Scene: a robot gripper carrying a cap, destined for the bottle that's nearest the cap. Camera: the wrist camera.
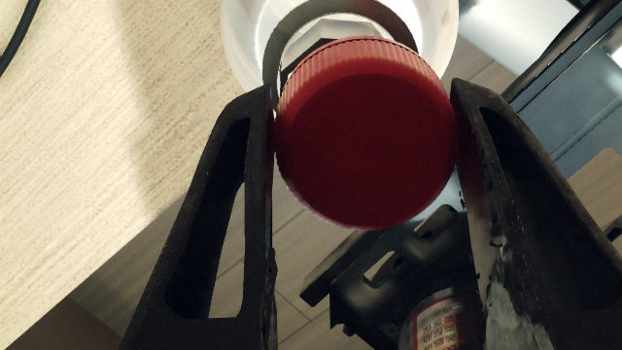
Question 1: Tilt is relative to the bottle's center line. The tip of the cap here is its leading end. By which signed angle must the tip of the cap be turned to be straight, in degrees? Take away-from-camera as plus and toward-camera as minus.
-4°
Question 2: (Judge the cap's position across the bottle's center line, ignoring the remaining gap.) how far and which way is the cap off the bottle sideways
3.4 mm right
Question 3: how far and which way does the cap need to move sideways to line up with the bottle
3.4 mm left
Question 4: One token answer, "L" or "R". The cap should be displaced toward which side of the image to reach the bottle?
L
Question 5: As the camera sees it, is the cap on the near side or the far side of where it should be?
the far side
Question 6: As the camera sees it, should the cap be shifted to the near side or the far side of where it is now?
the near side
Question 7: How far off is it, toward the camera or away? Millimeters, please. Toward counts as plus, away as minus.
-1.4 mm
